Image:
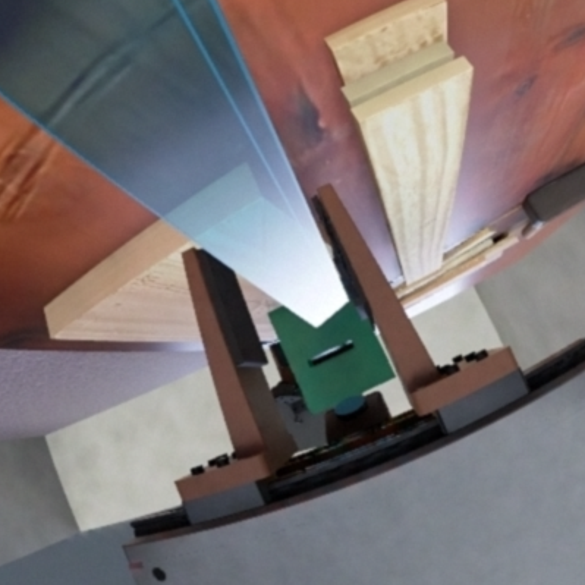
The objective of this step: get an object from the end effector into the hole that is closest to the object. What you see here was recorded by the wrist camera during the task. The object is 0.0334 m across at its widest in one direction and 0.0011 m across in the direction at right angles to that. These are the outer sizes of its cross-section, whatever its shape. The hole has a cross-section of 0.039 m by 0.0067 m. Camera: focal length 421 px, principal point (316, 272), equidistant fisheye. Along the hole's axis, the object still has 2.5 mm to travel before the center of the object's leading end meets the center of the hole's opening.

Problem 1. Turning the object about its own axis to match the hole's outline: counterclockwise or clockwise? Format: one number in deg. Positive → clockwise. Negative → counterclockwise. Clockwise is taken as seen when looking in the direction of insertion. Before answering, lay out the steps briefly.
Across its leading end, its midline runs from (316, 327) to (348, 299)
Matched to the hole, that would run from (313, 322) to (351, 304)
So it's rolled about 15° counterclockwise
Answer: 15
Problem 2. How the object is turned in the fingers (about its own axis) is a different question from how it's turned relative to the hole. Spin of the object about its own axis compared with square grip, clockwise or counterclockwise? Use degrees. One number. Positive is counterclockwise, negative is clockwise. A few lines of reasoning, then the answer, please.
Across its leading end, its midline runs from (316, 327) to (348, 299)
Square in the fingers, that would run from (313, 321) to (351, 305)
So it's rolled about 17° counterclockwise
Answer: 17
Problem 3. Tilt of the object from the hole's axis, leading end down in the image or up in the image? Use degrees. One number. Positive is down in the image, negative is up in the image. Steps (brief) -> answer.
Leading end at (332, 313)
50 mm back along its center line: (324, 304)
If it were straight, that would be at (323, 304)
The difference has a component of 0.2 px up in the image
At about 1.46 px/mm, that's 0.2 / 1.46 = 0.1 mm
Its tail end leans asin(0.1 / 50) = 0° that way
Answer: 0
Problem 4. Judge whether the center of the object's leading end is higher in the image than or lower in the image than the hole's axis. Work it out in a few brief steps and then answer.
Leading end at (332, 313), hole at (330, 354)
Gap along the axis ≈ 2.5 mm
Pushed straight in, it lands at (332, 313)
Its miss has a component of 40.1 px up in the image
Scale that way ≈ 1.25 px/mm
Offset = 40.1 / 1.25 = 32.1 mm
Answer: Higher
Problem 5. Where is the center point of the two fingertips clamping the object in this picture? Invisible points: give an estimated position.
(266, 234)
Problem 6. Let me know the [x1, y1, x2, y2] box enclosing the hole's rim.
[306, 339, 354, 368]
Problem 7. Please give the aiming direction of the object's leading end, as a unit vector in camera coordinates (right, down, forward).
[0.14, 0.22, 0.96]
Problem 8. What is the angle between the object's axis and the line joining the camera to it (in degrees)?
10°
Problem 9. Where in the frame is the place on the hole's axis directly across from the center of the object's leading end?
(330, 353)
